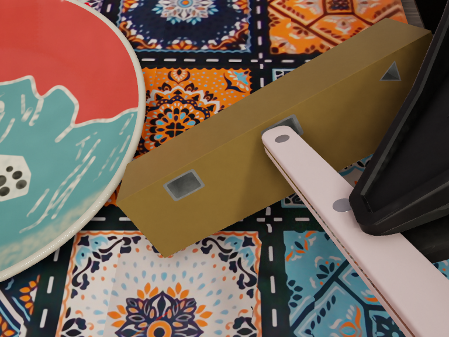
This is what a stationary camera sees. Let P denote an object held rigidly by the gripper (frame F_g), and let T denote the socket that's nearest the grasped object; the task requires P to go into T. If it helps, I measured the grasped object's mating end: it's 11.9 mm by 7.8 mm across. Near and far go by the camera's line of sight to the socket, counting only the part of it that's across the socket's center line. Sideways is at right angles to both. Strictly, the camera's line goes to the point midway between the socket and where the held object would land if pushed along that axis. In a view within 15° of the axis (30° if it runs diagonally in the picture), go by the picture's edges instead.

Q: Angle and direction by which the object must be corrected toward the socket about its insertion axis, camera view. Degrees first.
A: 12° counterclockwise
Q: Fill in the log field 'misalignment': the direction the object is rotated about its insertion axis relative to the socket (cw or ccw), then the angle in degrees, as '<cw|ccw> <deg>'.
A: cw 12
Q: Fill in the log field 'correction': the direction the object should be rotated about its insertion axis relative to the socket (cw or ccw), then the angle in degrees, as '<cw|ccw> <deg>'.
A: ccw 12
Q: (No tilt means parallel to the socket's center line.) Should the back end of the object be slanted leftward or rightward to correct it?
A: It should be slanted leftward.
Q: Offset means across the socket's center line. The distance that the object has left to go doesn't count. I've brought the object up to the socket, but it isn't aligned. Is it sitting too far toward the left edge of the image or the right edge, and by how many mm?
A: The left edge, 3 mm
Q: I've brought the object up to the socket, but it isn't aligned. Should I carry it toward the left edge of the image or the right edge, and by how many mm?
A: The right edge, 3 mm
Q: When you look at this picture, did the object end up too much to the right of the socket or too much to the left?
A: left
